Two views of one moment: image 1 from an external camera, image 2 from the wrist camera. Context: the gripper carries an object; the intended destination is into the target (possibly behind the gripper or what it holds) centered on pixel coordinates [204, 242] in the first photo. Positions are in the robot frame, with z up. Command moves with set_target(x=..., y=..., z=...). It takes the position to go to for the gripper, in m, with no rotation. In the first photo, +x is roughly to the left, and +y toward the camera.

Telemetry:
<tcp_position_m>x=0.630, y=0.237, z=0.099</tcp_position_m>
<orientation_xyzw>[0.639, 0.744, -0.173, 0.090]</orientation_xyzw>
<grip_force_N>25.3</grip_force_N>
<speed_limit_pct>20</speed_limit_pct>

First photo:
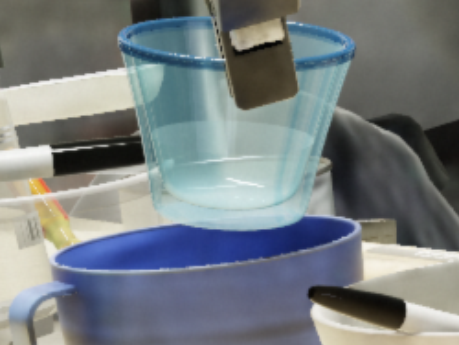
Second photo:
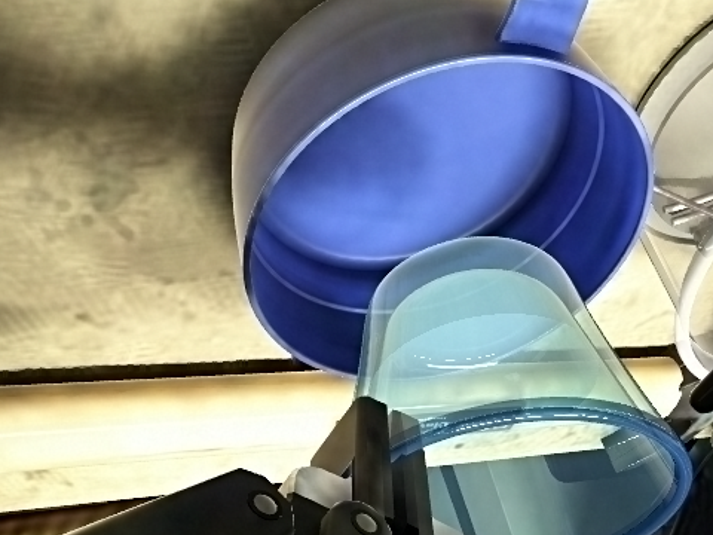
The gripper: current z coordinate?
0.099 m

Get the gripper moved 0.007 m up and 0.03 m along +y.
set_target(x=0.630, y=0.267, z=0.106)
